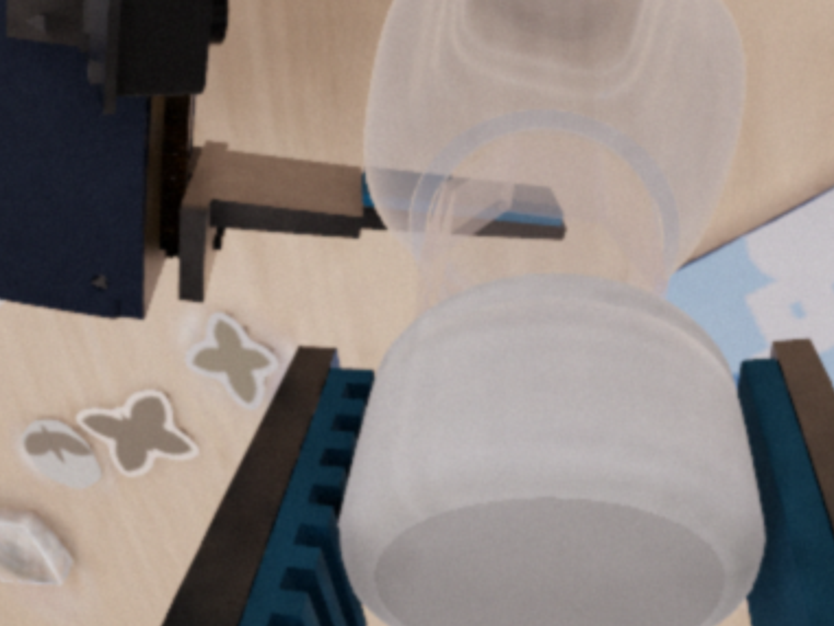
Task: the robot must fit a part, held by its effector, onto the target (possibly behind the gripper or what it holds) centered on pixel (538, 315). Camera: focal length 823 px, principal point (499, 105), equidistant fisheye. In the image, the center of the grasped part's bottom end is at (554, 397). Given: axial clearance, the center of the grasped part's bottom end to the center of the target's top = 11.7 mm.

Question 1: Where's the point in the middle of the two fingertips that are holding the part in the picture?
(554, 426)
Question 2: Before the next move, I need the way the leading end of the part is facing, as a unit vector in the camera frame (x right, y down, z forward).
[0.06, -0.43, 0.90]
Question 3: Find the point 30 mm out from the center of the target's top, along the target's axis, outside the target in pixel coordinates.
(522, 527)
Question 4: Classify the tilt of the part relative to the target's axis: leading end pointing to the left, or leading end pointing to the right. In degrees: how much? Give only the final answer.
Left, 1 degree
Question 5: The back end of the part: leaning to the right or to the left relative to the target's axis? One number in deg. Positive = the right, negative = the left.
+1
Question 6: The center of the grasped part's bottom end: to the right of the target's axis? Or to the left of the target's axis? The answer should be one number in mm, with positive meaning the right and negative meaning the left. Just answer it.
+2.0
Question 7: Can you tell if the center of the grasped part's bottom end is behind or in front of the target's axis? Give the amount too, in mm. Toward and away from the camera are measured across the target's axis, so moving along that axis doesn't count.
Behind, 1.5 mm
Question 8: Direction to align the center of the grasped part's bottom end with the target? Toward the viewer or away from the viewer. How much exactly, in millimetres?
Toward, 1.5 mm
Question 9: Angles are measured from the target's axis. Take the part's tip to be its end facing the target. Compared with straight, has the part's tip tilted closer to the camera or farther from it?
Closer to the camera.
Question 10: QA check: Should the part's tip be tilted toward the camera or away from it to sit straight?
The tip should be tilted 7° away from the camera.
